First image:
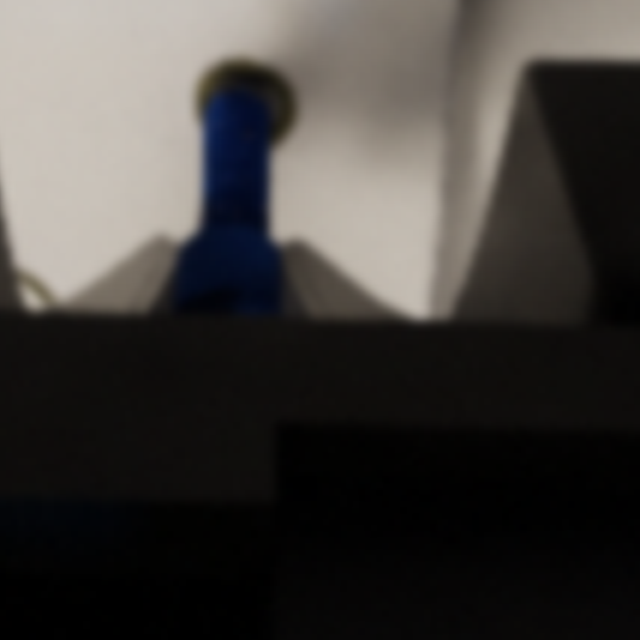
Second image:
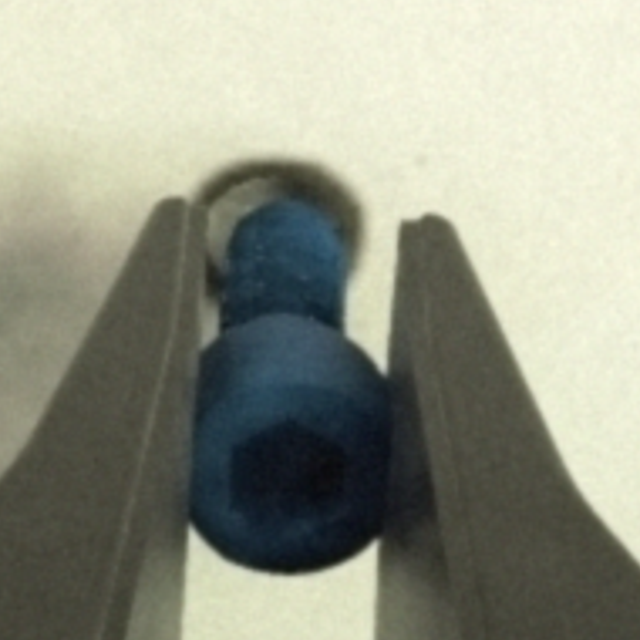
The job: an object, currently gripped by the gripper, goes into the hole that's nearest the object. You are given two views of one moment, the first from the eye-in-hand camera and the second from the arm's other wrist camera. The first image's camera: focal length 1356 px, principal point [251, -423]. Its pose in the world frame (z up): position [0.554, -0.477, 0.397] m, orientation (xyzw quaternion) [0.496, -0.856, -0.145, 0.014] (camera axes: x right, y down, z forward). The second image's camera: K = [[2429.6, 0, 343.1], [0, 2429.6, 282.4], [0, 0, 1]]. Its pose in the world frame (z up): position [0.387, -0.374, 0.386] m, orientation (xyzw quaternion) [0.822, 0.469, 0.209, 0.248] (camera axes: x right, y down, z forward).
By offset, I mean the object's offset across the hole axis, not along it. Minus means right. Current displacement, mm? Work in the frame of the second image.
-0.7 mm

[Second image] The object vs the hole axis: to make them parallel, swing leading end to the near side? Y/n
Yes

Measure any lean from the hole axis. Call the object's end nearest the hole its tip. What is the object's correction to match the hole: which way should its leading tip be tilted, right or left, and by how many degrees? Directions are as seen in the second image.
Left, 3.8 degrees

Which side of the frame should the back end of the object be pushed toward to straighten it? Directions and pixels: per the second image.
Right
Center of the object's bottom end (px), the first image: [237, 111]
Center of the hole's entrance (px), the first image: [245, 106]
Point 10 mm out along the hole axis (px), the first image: [234, 163]
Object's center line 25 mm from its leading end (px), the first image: [229, 305]
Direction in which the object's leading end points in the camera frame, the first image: [0.03, -0.43, 0.90]
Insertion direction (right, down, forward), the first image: [0.12, -0.26, 0.96]
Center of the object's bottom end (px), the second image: [285, 256]
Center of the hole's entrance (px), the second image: [272, 238]
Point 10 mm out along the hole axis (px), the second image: [286, 333]
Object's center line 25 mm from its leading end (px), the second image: [287, 457]
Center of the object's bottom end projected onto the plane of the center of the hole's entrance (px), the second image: [283, 241]
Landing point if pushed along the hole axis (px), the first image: [239, 103]

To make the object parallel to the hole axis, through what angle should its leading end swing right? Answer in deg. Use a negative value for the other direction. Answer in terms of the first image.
6.9

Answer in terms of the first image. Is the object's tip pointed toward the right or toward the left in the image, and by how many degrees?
Toward the left, 6.9°
